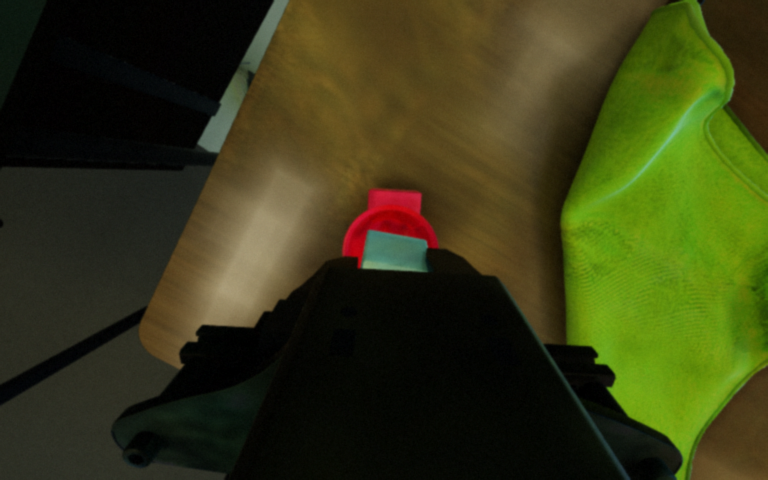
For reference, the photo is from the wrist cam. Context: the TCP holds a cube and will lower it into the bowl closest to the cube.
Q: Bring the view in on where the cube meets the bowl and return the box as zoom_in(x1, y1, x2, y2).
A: zoom_in(290, 160, 460, 330)
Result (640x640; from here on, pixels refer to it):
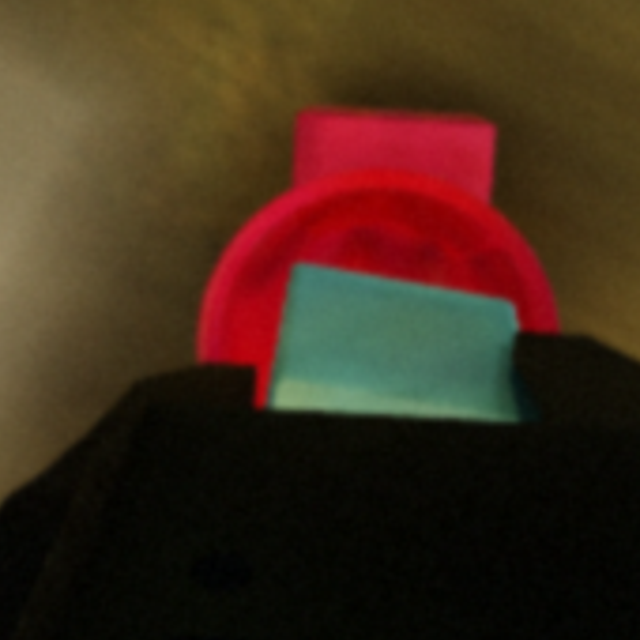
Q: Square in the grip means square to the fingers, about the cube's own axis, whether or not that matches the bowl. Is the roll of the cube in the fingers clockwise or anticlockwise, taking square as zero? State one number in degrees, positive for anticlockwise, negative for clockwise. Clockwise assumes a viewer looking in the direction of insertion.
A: -8
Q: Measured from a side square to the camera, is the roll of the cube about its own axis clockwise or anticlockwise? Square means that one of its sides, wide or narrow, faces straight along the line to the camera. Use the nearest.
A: Clockwise
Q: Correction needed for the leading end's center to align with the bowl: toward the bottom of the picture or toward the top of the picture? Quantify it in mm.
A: Down, 4.3 mm
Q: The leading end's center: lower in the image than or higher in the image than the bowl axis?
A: Higher
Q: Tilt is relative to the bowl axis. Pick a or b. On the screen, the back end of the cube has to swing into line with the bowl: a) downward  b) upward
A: b
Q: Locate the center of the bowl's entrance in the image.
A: (378, 350)
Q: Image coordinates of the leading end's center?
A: (381, 375)
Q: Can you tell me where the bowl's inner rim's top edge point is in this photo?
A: (378, 187)
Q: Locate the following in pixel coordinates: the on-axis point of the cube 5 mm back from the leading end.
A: (381, 400)
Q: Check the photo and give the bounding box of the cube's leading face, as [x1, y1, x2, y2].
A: [256, 256, 514, 483]
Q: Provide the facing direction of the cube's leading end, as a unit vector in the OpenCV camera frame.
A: [0.02, -0.46, 0.89]
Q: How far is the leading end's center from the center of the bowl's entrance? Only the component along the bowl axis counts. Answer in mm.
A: Unclear when looking along the axis: about 22 to 39 mm. A look from the side would settle it.
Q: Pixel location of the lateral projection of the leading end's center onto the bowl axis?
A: (379, 414)
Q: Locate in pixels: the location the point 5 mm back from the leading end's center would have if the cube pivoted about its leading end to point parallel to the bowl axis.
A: (381, 387)
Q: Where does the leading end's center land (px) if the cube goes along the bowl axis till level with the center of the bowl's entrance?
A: (379, 317)
